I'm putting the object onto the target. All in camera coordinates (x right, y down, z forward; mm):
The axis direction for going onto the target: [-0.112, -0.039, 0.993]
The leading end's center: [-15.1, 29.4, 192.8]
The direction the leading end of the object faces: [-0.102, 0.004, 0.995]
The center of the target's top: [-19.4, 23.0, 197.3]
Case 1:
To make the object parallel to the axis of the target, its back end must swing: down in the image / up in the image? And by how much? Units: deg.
Down, 2 deg
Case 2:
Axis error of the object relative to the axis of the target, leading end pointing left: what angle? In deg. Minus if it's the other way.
-1
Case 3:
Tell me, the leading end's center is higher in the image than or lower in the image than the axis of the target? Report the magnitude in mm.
Lower, 6.3 mm
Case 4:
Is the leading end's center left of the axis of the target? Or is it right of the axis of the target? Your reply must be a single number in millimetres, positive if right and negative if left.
3.7
